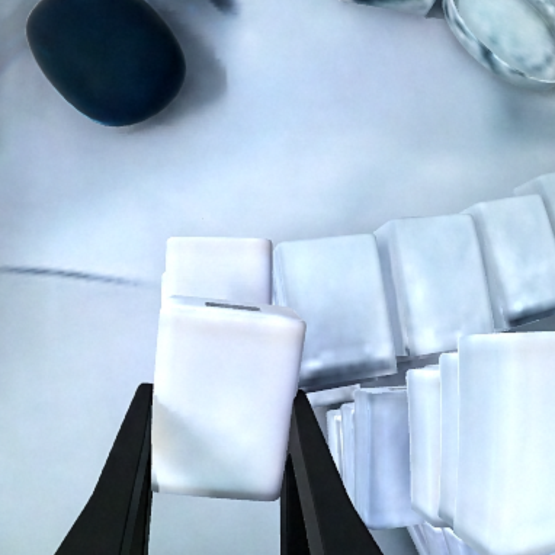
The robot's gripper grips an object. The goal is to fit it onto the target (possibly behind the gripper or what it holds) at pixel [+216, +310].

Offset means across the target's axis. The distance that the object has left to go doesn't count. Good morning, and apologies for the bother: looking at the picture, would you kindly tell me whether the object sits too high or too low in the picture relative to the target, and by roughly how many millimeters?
Too low, by 21 mm

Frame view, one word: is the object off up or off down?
down

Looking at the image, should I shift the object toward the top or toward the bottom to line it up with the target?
Shift it toward the top of the image.

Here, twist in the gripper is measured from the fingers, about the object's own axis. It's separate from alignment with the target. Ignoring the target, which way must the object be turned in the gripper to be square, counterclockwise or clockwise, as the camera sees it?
It must be turned counterclockwise in the gripper.

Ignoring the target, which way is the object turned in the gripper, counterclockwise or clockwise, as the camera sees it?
It's turned clockwise in the gripper.

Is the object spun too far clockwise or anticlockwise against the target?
clockwise

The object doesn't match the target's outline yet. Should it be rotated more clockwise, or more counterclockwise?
It should be rotated more counterclockwise.

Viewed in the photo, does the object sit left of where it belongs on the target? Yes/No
No

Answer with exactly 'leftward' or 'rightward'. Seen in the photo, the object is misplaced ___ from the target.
rightward

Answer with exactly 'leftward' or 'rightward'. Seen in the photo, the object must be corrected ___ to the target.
leftward

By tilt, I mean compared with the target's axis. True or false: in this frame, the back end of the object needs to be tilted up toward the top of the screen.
True
